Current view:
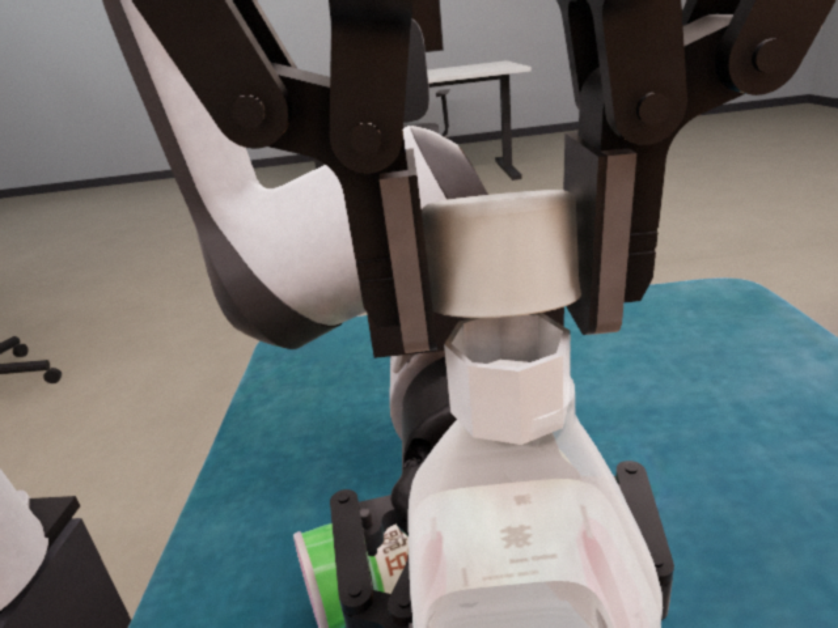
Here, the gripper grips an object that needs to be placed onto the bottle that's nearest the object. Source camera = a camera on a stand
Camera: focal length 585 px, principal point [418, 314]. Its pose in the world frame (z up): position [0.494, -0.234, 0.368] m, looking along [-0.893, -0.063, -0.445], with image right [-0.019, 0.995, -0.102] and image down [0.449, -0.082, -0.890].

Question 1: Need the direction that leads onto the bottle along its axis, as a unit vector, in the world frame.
[0.00, 0.00, -1.00]
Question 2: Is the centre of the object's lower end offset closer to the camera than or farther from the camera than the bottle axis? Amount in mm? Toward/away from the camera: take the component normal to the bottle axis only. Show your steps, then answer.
Lower end at [502, 298], bottle at [507, 337]
Gap along the axis ≈ 6.5 mm
Pushed straight on, it lands at [503, 326]
Its miss has a component of 11.2 px farther from the camera
Scale that way ≈ 2.25 px/mm
Offset = 11.2 / 2.25 = 5.0 mm
So: Farther, 5.0 mm
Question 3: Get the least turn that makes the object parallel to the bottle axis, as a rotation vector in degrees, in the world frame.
[0, 13, 0]
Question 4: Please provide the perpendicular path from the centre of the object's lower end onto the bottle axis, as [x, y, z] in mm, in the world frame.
[5.0, 0.1, 0.0]
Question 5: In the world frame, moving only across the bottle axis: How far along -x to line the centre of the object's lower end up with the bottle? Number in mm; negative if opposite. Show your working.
Move right ≈ 0.6 mm, along [0.09, 1.00, 0.00]
Move farther from the camera ≈ -5.0 mm, along [-1.00, 0.09, 0.00]
x: 0.6 × 0.09 + -5.0 × -1.0 = 5.1 mm
So: -5.1
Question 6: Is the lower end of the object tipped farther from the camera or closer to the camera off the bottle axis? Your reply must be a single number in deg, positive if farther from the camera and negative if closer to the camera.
-13
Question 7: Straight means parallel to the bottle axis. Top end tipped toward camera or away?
away
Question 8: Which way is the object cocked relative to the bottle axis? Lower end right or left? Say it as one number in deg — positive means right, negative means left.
2
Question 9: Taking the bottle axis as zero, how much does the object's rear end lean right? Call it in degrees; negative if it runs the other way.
-2
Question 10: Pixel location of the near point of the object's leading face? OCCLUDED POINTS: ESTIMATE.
[502, 317]
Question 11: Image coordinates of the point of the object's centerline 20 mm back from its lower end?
[496, 203]
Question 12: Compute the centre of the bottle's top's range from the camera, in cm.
12.4 cm
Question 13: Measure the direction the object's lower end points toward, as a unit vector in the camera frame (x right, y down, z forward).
[0.10, 0.97, 0.23]
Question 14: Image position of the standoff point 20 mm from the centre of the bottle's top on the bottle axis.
[503, 247]
